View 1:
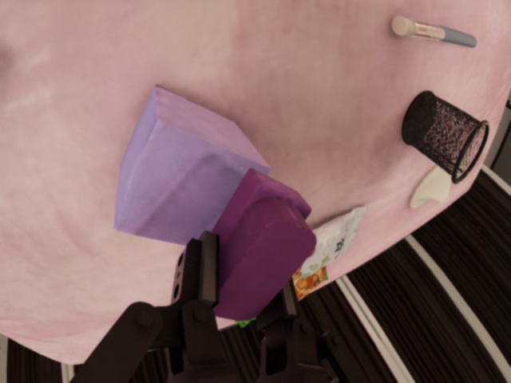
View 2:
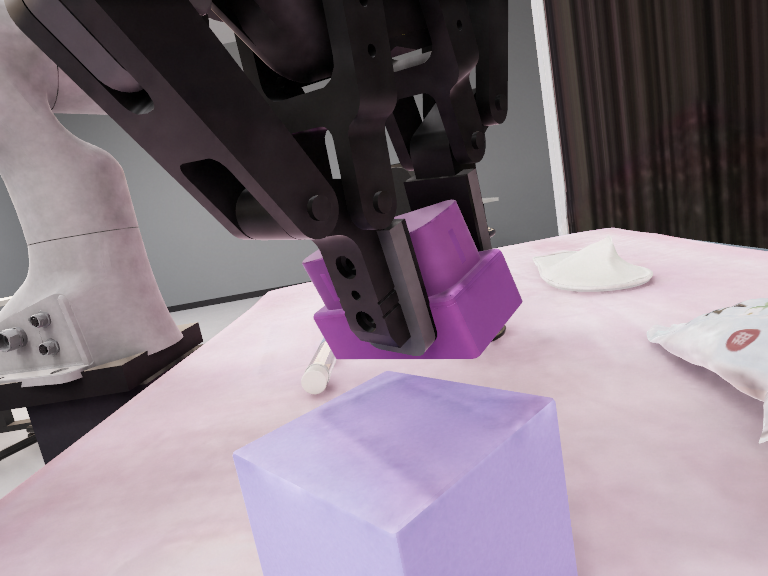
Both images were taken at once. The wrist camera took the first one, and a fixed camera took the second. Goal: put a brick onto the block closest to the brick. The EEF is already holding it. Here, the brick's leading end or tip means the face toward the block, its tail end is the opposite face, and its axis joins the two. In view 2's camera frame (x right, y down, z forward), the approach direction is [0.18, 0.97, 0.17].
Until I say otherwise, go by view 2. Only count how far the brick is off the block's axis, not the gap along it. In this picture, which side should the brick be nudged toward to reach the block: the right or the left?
It should be nudged toward the left.
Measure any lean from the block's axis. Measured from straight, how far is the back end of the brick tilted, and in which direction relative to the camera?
7°, toward the camera
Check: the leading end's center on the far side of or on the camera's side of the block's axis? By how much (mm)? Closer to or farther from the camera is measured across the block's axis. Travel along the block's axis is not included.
20.8 mm to the far side
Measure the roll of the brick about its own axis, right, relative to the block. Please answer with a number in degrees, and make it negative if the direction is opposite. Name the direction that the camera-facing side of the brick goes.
1
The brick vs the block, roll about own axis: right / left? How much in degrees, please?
1° right
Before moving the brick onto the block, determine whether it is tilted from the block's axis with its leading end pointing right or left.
right
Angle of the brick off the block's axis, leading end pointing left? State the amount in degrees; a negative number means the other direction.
-16
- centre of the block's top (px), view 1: (189, 201)
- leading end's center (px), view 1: (243, 230)
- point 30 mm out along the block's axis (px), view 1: (202, 244)
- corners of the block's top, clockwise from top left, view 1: (156, 119), (273, 168), (213, 250), (112, 232)
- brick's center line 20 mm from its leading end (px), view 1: (251, 254)
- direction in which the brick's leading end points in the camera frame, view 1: [-0.21, -0.43, 0.88]
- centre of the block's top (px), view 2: (390, 424)
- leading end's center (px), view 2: (421, 332)
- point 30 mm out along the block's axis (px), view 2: (371, 327)
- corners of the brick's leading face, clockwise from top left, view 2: (334, 359), (384, 314), (525, 300), (477, 359)
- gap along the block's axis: 19.9 mm
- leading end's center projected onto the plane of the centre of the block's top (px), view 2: (431, 388)
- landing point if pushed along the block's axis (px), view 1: (232, 205)
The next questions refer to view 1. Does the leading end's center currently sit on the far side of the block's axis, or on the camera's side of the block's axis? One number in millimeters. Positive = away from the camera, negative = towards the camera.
14.1
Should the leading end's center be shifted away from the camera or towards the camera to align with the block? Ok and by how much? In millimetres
14.1 mm towards
